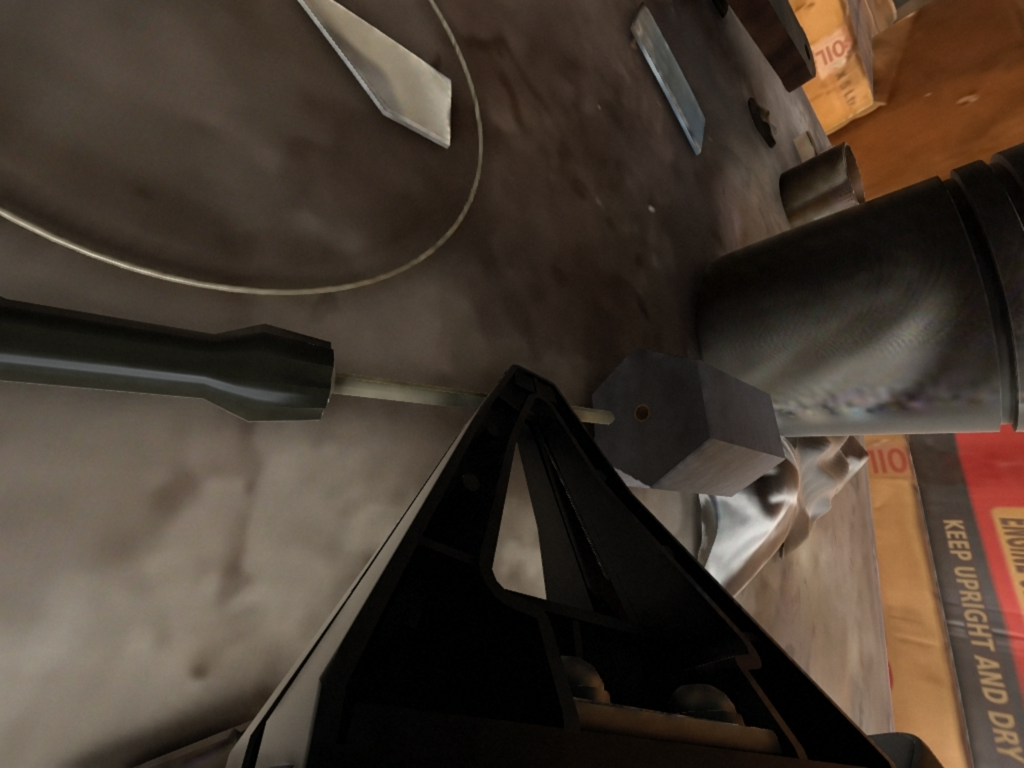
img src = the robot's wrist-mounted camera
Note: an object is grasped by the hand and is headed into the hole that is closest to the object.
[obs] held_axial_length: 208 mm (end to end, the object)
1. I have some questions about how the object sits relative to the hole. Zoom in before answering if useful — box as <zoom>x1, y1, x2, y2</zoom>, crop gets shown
<zoom>560, 380, 660, 480</zoom>
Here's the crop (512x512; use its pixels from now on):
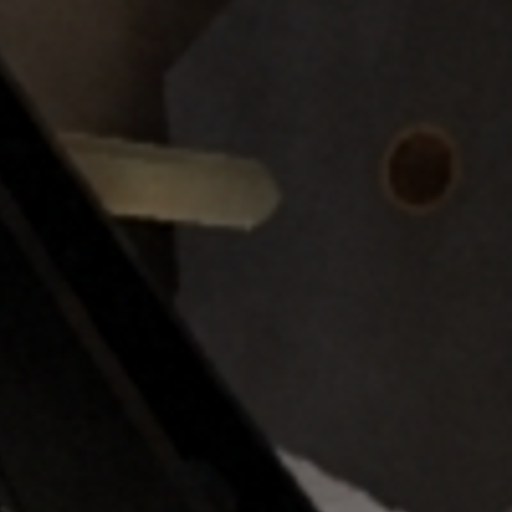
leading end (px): [280, 197]
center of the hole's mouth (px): [420, 168]
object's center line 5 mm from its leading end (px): [224, 190]
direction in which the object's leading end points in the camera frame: [0.80, 0.14, 0.58]
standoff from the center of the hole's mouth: 12.6 mm
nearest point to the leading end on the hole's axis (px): [291, 131]
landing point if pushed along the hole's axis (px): [410, 231]

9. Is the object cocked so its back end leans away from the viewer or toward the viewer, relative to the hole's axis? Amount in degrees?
toward, 1°

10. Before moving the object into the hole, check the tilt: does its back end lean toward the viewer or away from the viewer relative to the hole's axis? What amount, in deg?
toward, 1°
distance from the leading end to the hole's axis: 3.9 mm
